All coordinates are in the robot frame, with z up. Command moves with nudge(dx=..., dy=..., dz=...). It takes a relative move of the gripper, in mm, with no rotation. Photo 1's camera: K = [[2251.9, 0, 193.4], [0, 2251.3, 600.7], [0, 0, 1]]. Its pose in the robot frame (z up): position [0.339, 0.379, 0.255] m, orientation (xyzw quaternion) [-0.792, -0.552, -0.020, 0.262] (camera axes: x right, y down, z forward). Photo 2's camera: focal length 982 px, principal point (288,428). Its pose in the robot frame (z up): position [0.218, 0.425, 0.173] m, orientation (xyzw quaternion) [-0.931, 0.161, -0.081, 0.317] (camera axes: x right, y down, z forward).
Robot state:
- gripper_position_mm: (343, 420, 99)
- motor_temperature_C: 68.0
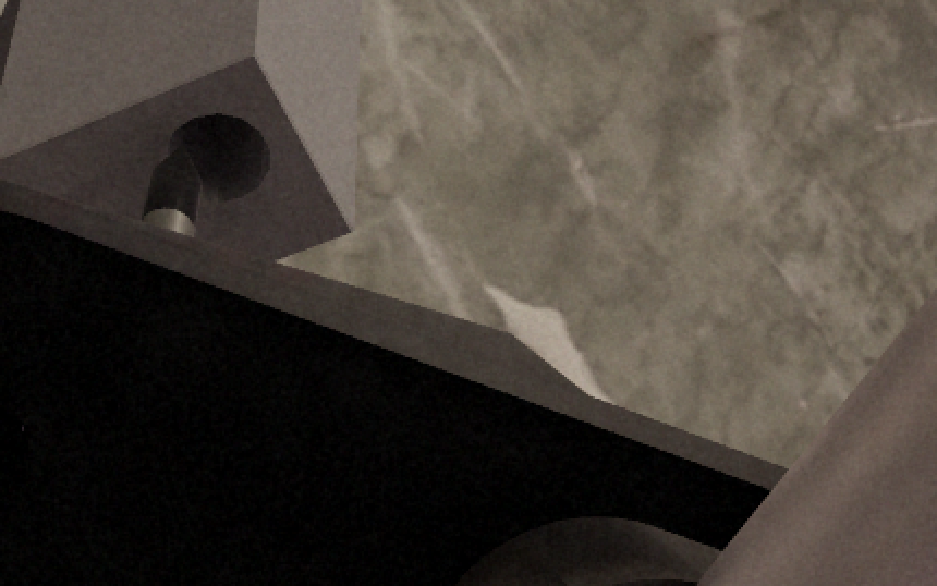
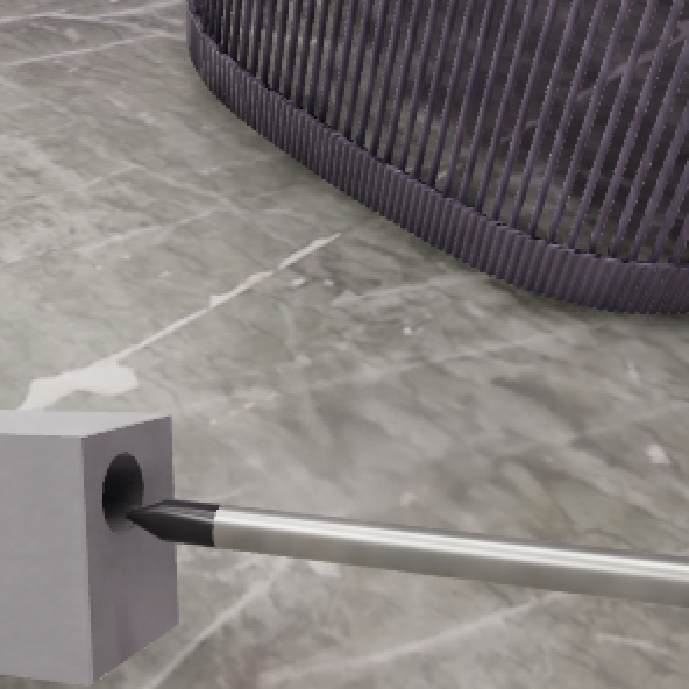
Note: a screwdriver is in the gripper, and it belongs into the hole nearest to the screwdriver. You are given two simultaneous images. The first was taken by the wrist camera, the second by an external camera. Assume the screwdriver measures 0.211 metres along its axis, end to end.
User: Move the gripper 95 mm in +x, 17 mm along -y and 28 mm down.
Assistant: nudge(dx=95, dy=-17, dz=-28)
